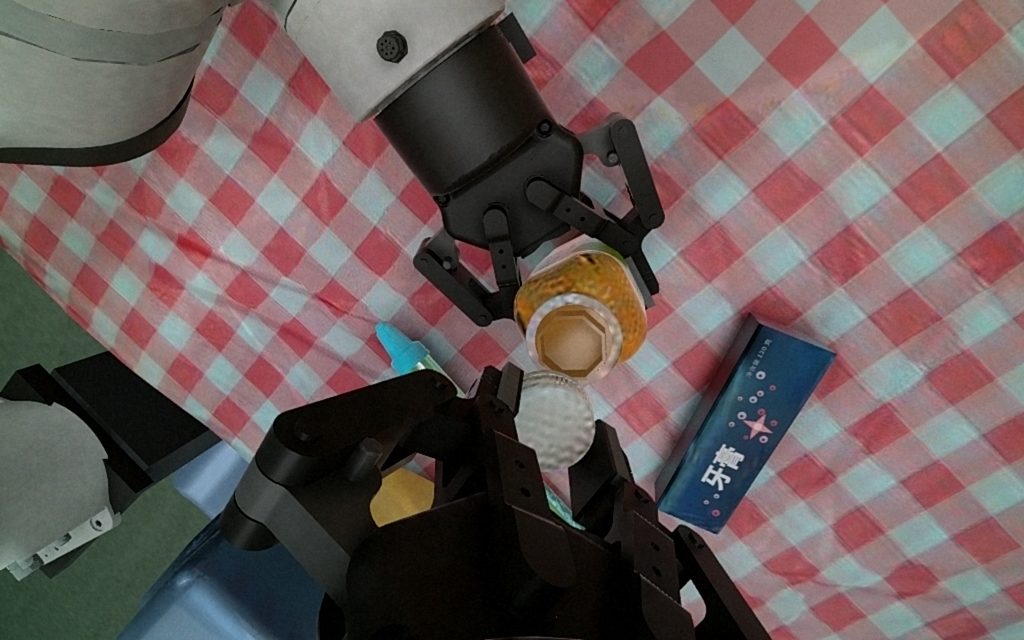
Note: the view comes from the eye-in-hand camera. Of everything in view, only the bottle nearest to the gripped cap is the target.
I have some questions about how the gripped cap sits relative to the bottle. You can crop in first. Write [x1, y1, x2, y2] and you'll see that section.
[420, 290, 650, 520]
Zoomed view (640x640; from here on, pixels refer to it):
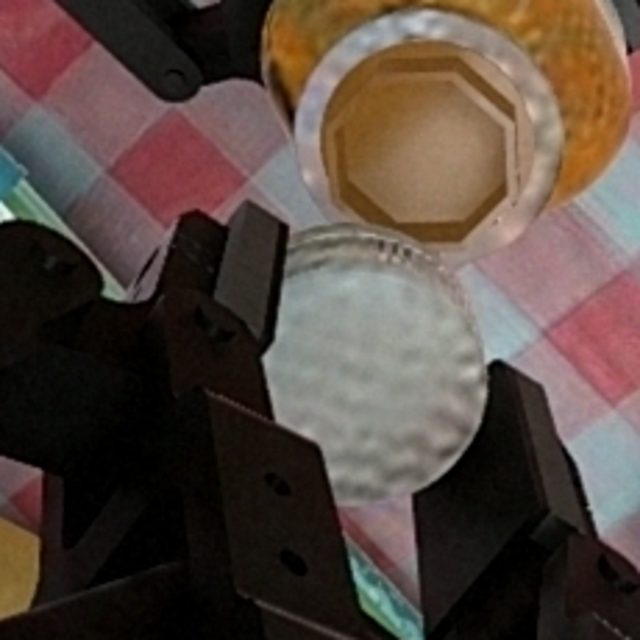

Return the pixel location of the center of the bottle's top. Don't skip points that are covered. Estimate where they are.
(420, 164)

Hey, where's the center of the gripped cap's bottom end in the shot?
(349, 342)

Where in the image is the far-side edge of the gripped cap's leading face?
(318, 454)

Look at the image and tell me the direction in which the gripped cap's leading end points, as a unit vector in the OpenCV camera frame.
[0.05, -0.27, 0.96]

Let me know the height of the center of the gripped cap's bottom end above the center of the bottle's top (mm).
23.6 mm

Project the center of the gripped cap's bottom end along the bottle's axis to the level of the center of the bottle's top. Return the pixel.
(369, 275)

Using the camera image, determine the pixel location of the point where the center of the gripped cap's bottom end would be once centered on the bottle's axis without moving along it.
(406, 220)

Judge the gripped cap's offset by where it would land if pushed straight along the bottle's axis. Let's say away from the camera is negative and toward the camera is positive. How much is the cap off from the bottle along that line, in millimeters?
-19.7 mm

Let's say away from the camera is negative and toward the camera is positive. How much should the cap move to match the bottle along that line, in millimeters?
+19.7 mm

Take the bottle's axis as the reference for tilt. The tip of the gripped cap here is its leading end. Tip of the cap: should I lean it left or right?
Right.
